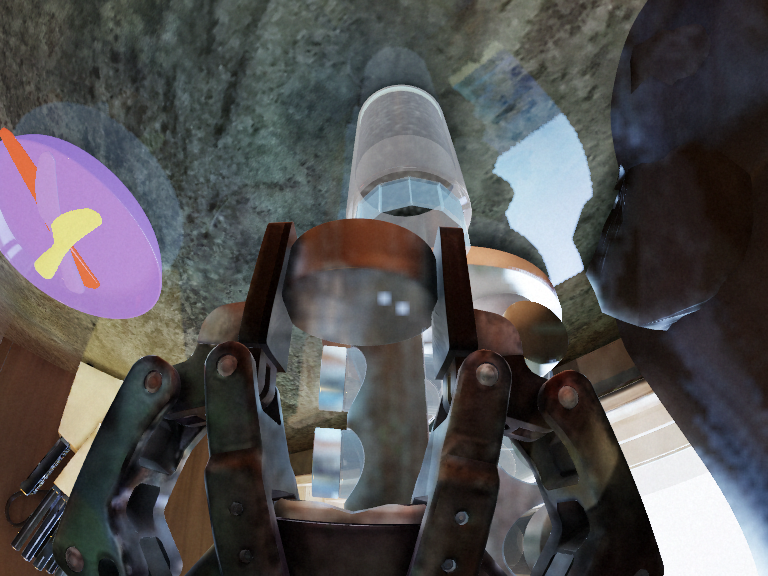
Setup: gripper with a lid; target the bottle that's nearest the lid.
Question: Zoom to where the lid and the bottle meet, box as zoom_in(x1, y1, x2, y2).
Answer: zoom_in(210, 10, 610, 410)
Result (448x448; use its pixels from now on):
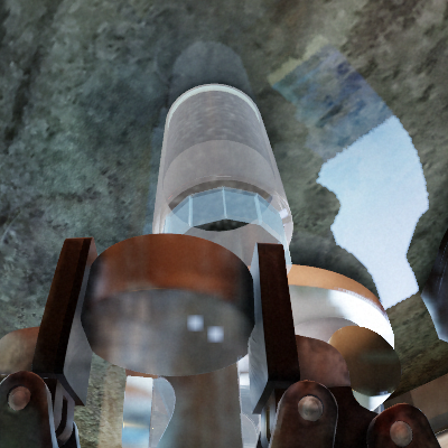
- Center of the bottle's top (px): x=225, y=267
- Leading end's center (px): x=170, y=288
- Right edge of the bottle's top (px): x=290, y=267
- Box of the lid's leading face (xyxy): [88, 231, 253, 329]
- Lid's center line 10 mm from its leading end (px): x=168, y=321
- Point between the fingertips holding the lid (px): x=171, y=260
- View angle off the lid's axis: 54.4°
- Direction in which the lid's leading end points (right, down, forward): [0.02, -0.84, 0.54]
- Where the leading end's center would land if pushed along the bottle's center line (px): x=171, y=264

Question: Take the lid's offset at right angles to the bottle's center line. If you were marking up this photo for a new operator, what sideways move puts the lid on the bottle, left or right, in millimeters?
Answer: Right, 15 mm

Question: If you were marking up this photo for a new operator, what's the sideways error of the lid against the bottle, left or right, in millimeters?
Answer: Left, 15 mm

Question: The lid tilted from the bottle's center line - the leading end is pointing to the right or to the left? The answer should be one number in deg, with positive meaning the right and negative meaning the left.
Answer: 1.1

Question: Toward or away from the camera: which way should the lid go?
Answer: Away from the camera

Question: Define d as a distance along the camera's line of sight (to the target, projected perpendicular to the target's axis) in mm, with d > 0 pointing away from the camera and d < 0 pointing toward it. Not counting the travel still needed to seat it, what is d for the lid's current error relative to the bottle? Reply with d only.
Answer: -2

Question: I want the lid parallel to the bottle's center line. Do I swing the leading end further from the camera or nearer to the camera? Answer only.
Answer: Further

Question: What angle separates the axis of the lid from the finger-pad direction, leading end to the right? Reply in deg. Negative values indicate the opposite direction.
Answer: 0.3
